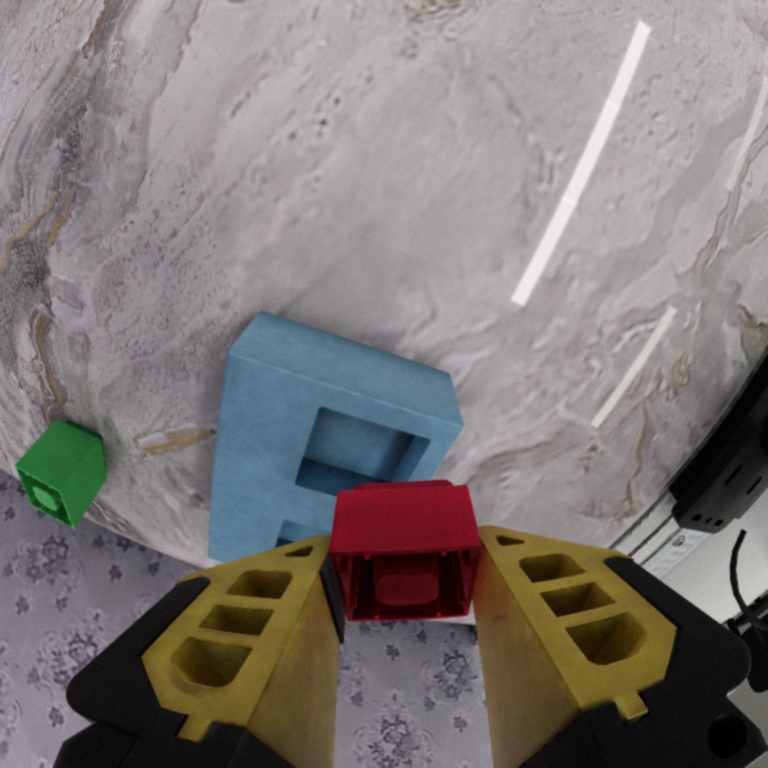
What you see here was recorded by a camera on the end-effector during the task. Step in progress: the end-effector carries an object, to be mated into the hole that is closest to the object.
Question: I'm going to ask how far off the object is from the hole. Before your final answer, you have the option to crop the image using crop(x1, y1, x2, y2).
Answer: crop(200, 240, 610, 650)
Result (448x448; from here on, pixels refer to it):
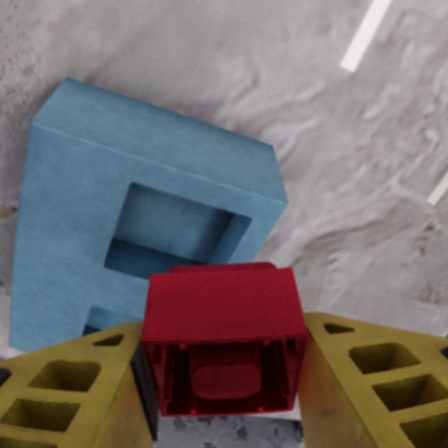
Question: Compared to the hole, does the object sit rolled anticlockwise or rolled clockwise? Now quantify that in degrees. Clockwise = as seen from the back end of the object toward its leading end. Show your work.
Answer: Across its leading end, its midline runs from x=170, y=303 to x=275, y=298
Matched to the hole, that would run from x=172, y=288 to x=269, y=312
So it's rolled about 24° anticlockwise
=> Anticlockwise, 24°
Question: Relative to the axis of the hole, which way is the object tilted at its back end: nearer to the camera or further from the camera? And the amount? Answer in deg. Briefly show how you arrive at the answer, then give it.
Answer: If it were straight, the object would be seen about 51° from end-on
It's seen about 47° from end-on
Its back end leans 51 - 47 = 4° nearer to the camera, so its leading end points further from the camera
=> Nearer, 4°
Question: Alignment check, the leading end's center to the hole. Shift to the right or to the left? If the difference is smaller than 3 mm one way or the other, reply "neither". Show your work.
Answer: Leading end at x=222, y=301, hole at x=173, y=245
Gap along the axis ≈ 22.3 mm
Pushed straight in, it lands at x=220, y=242
Its miss has a component of 47.1 px to the right
Scale that way ≈ 3.42 px/mm
Offset = 47.1 / 3.42 = 13.8 mm
=> Left
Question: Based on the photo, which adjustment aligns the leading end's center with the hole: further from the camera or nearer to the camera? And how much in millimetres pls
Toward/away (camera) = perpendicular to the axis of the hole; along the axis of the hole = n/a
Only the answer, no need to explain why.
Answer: Further, 1.5 mm
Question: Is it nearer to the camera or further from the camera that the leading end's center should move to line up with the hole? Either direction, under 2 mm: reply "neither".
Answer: neither
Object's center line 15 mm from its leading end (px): x=224, y=348
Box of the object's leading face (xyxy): [164, 259, 277, 335]
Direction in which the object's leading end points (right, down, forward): [0.01, -0.46, 0.89]
